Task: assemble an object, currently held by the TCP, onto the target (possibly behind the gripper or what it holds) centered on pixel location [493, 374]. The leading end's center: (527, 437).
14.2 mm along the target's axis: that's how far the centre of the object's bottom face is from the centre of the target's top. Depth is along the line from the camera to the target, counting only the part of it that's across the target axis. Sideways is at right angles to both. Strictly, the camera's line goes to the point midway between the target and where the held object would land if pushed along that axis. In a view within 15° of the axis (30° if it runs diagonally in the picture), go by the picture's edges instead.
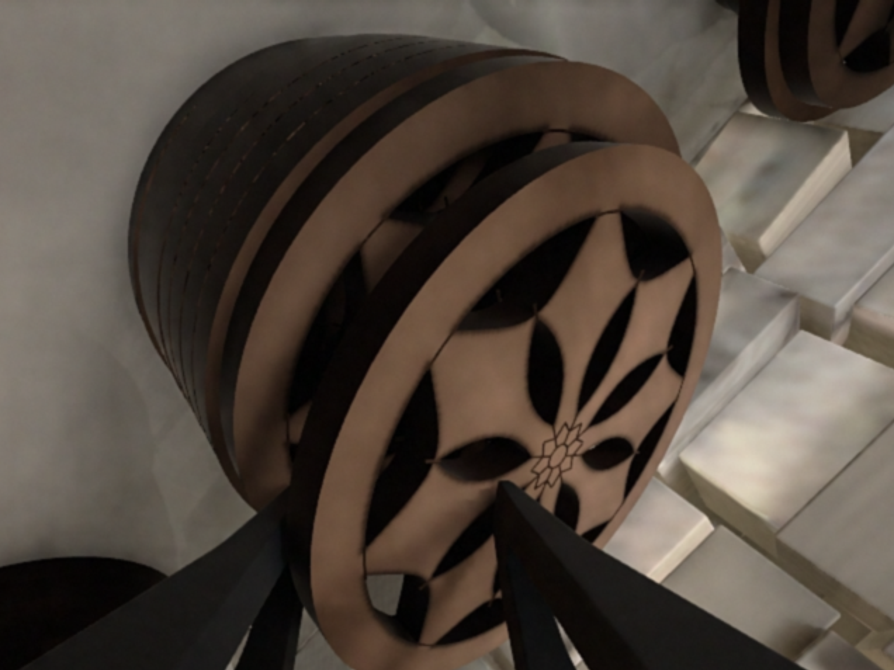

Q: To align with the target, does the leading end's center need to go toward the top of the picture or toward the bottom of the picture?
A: up
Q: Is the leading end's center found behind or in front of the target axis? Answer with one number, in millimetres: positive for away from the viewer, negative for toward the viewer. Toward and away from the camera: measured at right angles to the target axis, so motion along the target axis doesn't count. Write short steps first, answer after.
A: Leading end at (527, 437), target at (493, 374)
Gap along the axis ≈ 14.2 mm
Pushed straight on, it lands at (491, 407)
Its miss has a component of 19.9 px away from the viewer
Scale that way ≈ 2.11 px/mm
Offset = 19.9 / 2.11 = 9.4 mm
So: 9.4
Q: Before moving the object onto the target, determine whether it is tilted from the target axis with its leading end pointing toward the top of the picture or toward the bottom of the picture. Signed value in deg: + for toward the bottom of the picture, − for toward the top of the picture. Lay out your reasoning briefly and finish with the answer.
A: Leading end at (527, 437)
10 mm back along its center line: (559, 456)
If it were straight, that would be at (555, 462)
The difference has a component of 6.4 px toward the top of the picture
At about 4.14 px/mm, that's 6.4 / 4.14 = 1.5 mm
Its rear end leans asin(1.5 / 10) = 9° that way, so its leading end points toward the bottom of the picture
So: 9
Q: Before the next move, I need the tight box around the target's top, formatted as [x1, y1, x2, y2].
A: [232, 62, 686, 562]
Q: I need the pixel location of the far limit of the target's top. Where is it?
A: (576, 447)
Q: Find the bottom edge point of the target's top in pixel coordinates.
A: (332, 561)
